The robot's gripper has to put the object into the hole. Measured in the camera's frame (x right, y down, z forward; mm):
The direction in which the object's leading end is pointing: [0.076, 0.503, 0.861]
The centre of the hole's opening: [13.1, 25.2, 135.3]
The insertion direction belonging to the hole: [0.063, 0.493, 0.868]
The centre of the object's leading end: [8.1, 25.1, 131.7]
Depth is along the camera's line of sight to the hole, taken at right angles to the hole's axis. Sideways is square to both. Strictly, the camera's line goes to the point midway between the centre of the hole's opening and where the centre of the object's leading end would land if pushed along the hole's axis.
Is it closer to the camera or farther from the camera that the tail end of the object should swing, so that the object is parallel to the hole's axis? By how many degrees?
closer, 0.6 degrees
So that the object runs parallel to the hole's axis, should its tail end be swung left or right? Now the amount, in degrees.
right, 0.8 degrees
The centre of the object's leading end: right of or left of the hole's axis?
left
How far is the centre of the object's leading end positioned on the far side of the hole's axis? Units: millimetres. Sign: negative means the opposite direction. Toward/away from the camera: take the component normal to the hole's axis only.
-2.0
